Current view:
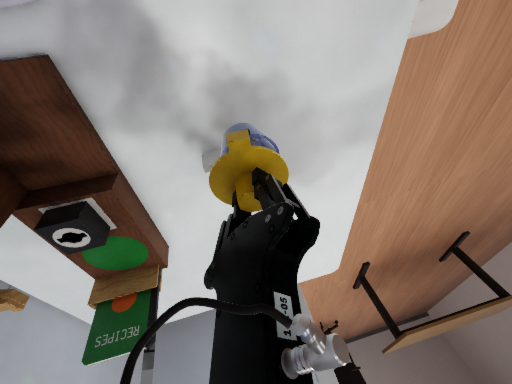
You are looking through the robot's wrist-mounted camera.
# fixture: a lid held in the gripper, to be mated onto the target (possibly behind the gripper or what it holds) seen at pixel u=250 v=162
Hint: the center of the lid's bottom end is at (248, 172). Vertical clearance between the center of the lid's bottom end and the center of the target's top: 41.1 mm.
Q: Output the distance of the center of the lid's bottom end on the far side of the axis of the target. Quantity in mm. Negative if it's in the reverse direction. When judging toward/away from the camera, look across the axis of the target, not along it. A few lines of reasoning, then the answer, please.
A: Leading end at (248, 172), target at (250, 162)
Gap along the axis ≈ 41.1 mm
Pushed straight on, it lands at (239, 149)
Its miss has a component of 16.4 px toward the camera
Scale that way ≈ 0.79 px/mm
Offset = 16.4 / 0.79 = 20.8 mm
Answer: -20.8

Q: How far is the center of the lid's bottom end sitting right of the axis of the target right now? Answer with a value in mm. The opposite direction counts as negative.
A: -6.0

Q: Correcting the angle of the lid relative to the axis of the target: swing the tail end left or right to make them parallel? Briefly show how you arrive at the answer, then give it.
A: Leading end at (248, 172)
30 mm back along its center line: (252, 196)
If it were straight, that would be at (256, 193)
The difference has a component of 4.5 px left
At about 1.24 px/mm, that's 4.5 / 1.24 = 3.6 mm
Its tail end leans asin(3.6 / 30) = 7° that way, so its leading end points right
Answer: Right

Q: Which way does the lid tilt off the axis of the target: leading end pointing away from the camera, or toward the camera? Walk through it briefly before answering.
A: If it were straight, the lid would be seen about 38° from end-on
It's seen about 42° from end-on
Its tail end leans 42 - 38 = 4° away from the camera, so its leading end points toward the camera
Answer: Toward
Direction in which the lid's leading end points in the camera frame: [-0.14, -0.72, 0.68]
